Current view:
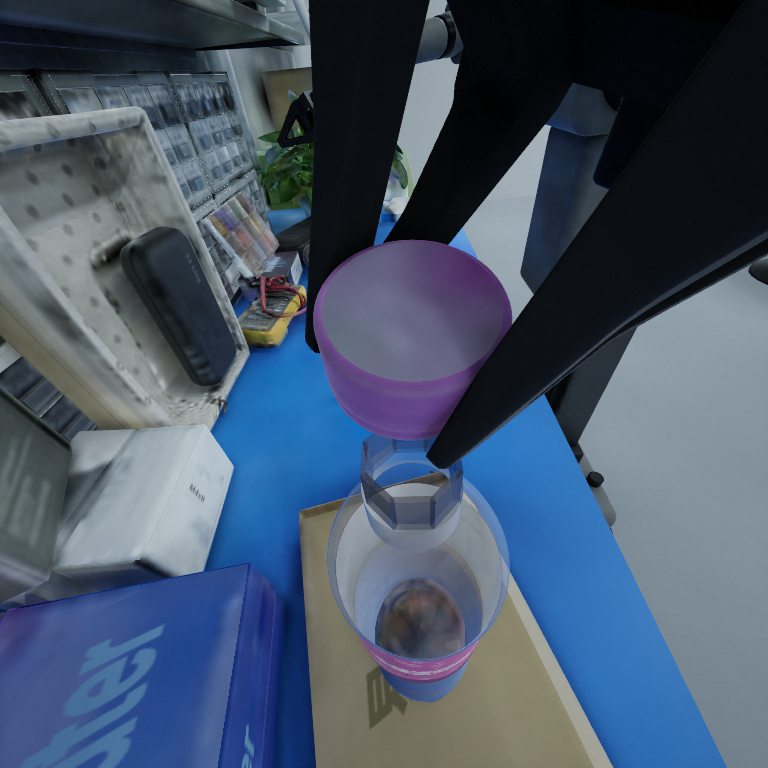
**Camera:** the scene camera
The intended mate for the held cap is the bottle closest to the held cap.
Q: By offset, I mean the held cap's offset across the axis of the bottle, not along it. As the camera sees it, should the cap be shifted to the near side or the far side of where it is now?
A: the near side
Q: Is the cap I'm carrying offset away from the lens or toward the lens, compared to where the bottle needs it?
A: It's offset away from the lens.
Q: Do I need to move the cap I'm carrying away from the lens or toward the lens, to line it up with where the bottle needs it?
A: I need to move it toward the lens.
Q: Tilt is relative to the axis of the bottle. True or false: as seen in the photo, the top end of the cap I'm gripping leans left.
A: False
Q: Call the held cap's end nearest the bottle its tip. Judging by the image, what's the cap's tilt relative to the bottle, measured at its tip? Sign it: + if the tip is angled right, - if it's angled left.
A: -3°
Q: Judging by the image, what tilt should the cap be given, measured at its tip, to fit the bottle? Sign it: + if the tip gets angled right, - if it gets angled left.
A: 3°
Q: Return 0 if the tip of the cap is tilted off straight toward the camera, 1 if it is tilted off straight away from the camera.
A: 1
